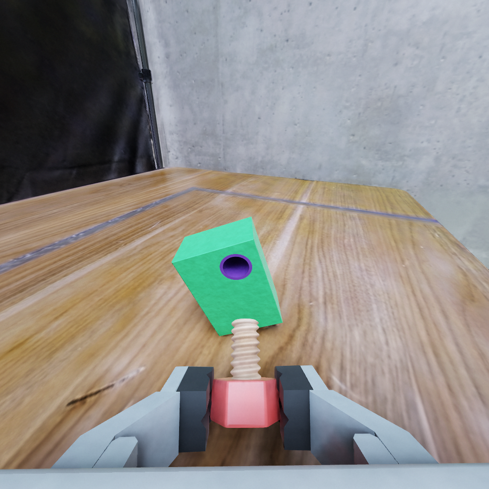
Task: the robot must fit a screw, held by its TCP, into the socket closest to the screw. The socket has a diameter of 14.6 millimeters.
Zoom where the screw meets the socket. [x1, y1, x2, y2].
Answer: [120, 210, 360, 450]
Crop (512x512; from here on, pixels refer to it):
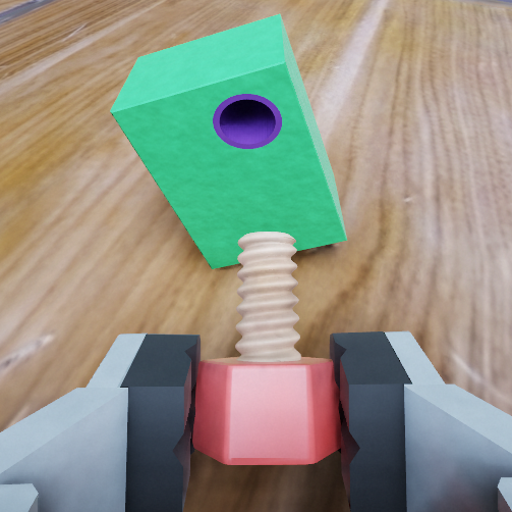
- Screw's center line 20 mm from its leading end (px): (267, 350)
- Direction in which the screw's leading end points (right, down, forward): [0.00, -0.85, 0.53]
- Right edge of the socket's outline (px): (275, 123)
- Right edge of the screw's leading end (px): (296, 236)
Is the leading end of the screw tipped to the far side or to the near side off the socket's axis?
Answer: Near side
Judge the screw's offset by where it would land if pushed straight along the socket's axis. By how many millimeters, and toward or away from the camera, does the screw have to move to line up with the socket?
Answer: 7.8 mm toward the camera.
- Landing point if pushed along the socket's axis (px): (265, 145)
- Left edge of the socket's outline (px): (219, 122)
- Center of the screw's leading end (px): (267, 236)
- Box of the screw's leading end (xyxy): [238, 230, 296, 241]
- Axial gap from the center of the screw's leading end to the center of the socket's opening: 28.6 mm
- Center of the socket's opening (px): (247, 122)
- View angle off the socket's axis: 38 degrees
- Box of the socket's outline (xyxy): [219, 99, 275, 144]
